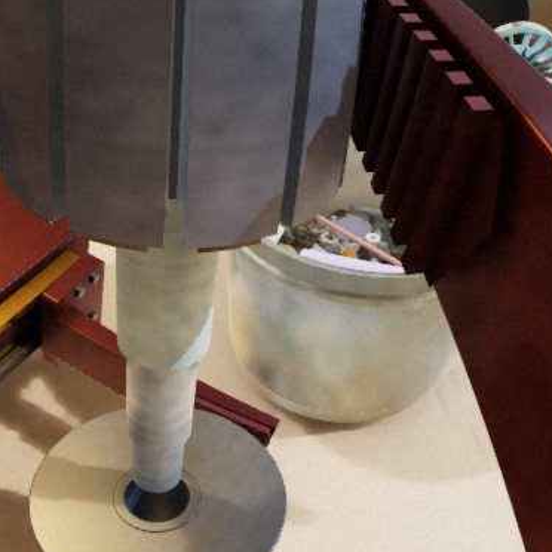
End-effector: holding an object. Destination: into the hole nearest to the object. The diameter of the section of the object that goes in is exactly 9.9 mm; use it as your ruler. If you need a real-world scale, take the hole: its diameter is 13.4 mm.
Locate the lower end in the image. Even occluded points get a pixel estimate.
(156, 476)
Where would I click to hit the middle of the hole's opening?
(156, 495)
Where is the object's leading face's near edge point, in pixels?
(158, 495)
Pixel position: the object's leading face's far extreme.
(154, 458)
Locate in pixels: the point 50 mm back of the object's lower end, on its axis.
(164, 316)
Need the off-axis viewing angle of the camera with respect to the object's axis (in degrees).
31 degrees
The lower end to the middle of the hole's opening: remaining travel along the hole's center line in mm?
6 mm
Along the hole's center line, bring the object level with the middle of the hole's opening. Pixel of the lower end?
(157, 488)
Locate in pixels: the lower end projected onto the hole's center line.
(155, 484)
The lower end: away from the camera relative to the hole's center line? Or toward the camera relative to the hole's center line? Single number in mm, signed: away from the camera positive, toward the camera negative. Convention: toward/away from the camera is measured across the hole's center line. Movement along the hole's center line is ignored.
2
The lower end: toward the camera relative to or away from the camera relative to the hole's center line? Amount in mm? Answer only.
Away, 2 mm
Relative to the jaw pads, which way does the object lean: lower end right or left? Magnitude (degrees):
0 degrees
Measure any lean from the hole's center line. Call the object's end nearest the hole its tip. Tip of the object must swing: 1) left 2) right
2
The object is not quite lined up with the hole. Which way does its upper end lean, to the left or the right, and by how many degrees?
To the right, 4°
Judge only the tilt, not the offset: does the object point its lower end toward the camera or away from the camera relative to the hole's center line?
Toward
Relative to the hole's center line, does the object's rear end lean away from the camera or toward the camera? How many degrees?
Away, 3 degrees
